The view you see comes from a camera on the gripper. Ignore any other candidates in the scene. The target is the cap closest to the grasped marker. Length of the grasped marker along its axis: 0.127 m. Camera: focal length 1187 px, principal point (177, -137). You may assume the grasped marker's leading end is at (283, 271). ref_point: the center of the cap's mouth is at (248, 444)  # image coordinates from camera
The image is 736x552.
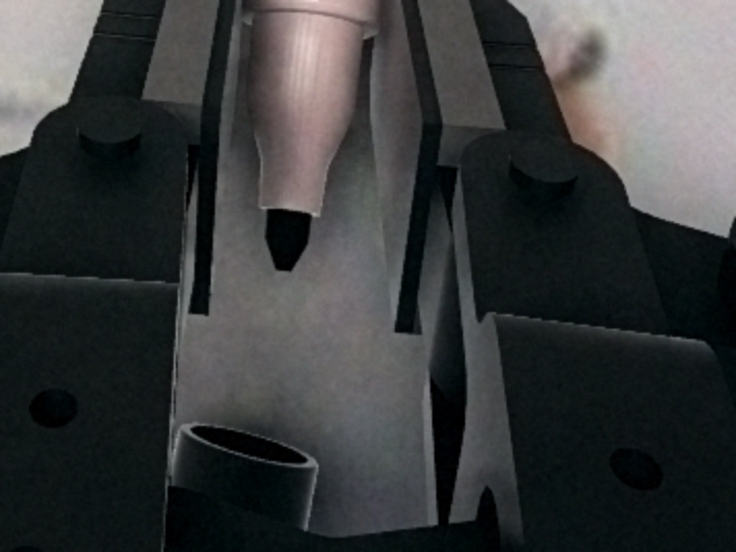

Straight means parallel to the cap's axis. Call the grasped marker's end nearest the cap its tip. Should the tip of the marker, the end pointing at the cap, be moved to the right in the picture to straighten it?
No
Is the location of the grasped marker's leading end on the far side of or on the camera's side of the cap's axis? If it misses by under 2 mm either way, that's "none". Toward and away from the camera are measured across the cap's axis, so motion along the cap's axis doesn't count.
camera's side
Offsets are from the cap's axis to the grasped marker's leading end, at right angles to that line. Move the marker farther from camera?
Yes
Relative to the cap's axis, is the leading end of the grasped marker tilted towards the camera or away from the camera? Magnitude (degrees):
towards, 3 degrees
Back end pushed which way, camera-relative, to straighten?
Toward the camera.
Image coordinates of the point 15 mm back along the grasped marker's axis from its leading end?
(298, 125)
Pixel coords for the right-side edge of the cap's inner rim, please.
(308, 460)
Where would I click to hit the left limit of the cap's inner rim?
(190, 428)
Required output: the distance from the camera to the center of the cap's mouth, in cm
14.2 cm
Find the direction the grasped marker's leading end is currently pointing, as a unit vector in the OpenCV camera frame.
[-0.13, 0.93, -0.33]
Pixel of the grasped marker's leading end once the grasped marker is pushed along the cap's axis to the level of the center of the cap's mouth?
(245, 460)
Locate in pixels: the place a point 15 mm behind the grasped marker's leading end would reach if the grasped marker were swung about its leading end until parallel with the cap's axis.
(312, 127)
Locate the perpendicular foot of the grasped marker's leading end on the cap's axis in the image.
(283, 268)
